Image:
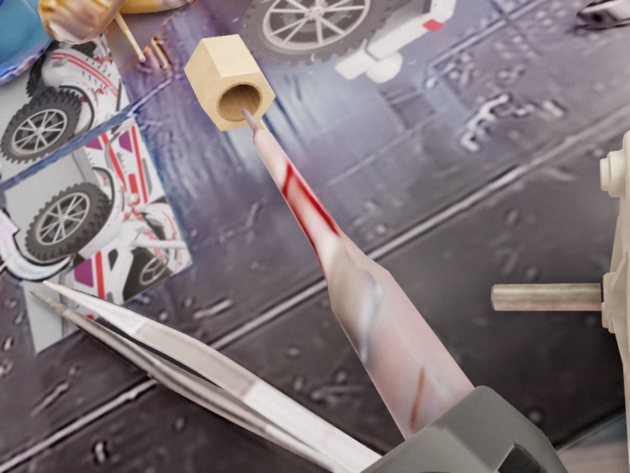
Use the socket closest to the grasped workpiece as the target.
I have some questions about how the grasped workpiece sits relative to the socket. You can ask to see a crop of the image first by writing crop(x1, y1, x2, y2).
crop(180, 60, 320, 200)
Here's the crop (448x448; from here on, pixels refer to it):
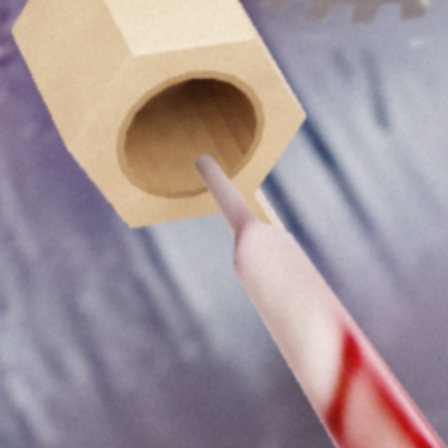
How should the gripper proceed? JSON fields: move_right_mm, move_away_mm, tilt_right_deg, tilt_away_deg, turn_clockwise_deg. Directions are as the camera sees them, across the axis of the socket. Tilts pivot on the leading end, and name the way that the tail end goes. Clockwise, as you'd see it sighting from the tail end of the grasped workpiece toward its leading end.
{"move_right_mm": 0.1, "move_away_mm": 0.0, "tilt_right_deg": -4, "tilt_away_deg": -3, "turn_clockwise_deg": 0}
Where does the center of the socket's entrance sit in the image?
[191, 136]
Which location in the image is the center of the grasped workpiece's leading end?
[202, 160]
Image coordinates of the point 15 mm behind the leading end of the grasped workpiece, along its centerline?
[285, 288]
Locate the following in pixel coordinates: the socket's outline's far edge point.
[215, 182]
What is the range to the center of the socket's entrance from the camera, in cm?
17.6 cm
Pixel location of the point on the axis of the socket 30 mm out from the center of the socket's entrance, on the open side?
[331, 398]
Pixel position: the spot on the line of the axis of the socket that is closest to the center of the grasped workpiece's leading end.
[204, 160]
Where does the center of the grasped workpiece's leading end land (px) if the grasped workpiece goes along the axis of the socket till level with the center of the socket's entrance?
[189, 136]
